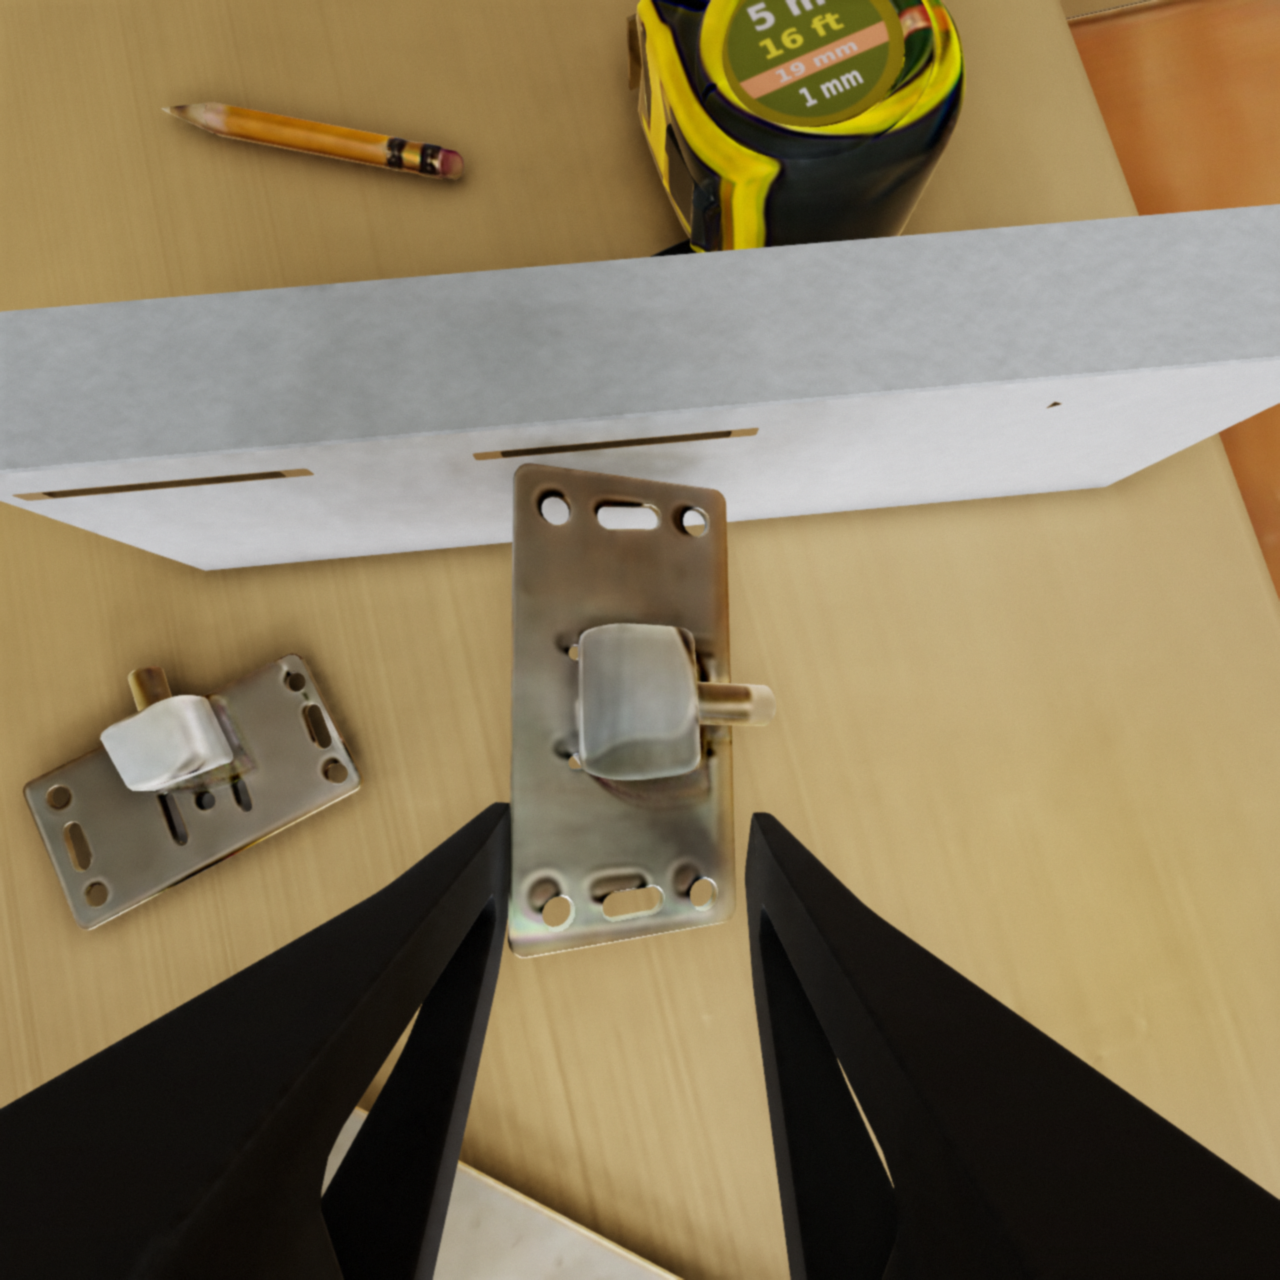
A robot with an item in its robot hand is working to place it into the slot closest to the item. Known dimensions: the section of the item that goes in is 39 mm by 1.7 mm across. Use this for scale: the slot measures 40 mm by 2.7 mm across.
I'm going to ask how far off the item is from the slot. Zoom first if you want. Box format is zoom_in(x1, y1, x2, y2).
zoom_in(320, 290, 1030, 1000)
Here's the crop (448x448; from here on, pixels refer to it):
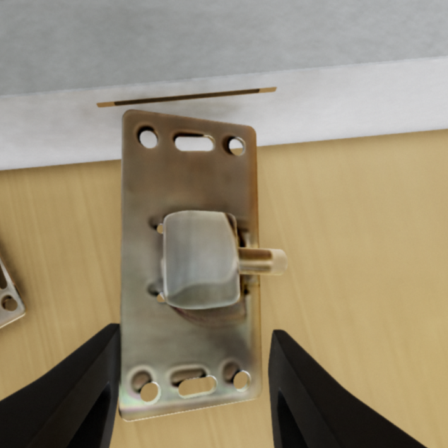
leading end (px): [192, 117]
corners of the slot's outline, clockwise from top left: [113, 101], [260, 88], [258, 92], [115, 105]
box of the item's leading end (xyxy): [122, 107, 254, 125]
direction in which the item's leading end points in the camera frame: [-0.01, -1.00, 0.09]
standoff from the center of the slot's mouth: 5.7 mm
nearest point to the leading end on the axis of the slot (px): [189, 117]
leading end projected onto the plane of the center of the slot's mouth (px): [190, 97]
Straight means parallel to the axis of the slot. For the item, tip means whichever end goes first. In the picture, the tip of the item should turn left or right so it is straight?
left
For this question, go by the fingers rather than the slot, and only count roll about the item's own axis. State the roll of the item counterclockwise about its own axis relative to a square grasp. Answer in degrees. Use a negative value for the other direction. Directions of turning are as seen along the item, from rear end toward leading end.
-23
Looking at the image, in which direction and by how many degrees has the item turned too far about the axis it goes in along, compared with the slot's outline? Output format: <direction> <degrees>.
clockwise 22
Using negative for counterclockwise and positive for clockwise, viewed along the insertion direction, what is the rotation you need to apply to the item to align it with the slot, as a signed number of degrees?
-22°
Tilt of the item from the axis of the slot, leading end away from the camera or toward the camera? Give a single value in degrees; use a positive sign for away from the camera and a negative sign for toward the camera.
-1
